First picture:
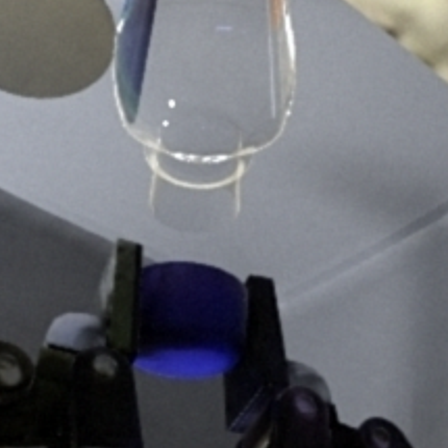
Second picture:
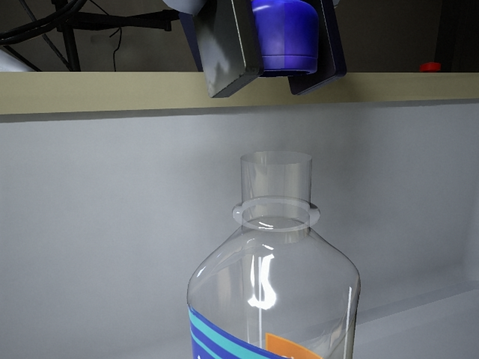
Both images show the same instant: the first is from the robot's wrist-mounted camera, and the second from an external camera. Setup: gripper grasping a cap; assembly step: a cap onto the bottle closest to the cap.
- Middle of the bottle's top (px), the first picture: (198, 158)
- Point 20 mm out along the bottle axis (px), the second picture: (275, 153)
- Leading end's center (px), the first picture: (186, 291)
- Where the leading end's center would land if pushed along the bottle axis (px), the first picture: (198, 153)
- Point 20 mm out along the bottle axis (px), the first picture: (193, 212)
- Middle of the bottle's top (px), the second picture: (275, 205)
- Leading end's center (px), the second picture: (270, 74)
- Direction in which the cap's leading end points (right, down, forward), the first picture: [0.13, -0.69, 0.71]
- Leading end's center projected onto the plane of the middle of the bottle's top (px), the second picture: (269, 204)
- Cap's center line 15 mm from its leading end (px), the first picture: (180, 344)
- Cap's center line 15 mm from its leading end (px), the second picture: (270, 25)
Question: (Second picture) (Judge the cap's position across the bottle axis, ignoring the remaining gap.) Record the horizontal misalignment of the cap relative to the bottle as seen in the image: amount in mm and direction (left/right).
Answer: 2 mm left
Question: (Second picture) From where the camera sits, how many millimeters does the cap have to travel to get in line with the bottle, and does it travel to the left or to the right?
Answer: 2 mm, to the right
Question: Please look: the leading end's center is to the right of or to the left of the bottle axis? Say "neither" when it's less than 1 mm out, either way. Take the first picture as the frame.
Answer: neither
